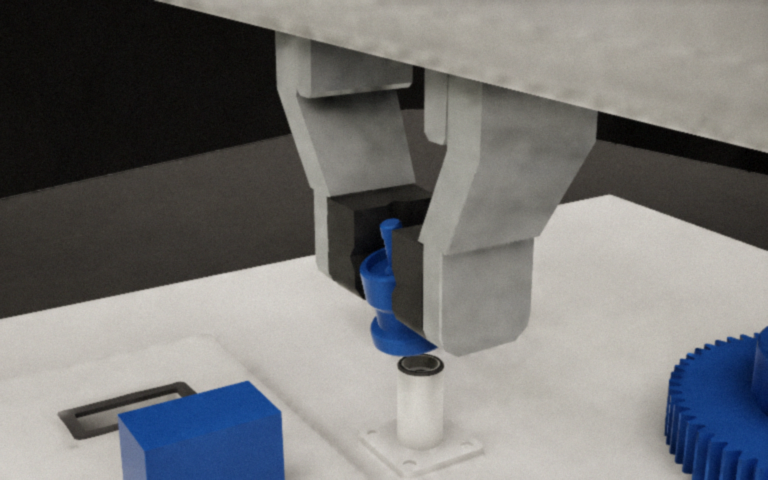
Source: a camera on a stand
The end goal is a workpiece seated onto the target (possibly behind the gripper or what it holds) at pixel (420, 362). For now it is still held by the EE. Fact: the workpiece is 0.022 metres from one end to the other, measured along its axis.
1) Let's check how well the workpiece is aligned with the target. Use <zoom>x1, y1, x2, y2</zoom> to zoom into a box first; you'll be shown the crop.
<zoom>290, 190, 510, 410</zoom>
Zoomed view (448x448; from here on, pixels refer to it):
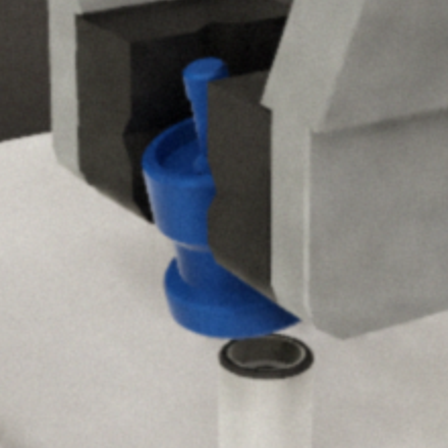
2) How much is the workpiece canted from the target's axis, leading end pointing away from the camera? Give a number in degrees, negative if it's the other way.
+6
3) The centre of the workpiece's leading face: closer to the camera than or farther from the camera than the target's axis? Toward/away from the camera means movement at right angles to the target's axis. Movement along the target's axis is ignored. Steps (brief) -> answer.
Leading end at (252, 296), target at (266, 352)
Gap along the axis ≈ 5.9 mm
Pushed straight on, it lands at (251, 357)
Its miss has a component of 5.6 px closer to the camera
Scale that way ≈ 5.06 px/mm
Offset = 5.6 / 5.06 = 1.1 mm
Final answer: closer
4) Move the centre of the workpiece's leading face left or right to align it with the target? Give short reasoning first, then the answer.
Leading end at (252, 296), target at (266, 352)
Gap along the axis ≈ 5.9 mm
Pushed straight on, it lands at (251, 357)
Its miss has a component of 14.5 px left
Scale that way ≈ 11.41 px/mm
Offset = 14.5 / 11.41 = 1.3 mm
Final answer: right
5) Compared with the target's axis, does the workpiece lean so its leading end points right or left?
right
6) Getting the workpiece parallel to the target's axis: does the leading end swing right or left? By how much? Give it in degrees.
left, 11°
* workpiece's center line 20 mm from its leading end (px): (208, 91)
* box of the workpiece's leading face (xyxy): [169, 252, 335, 342]
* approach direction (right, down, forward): [0.00, 0.94, 0.33]
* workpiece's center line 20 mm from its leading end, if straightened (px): (253, 77)
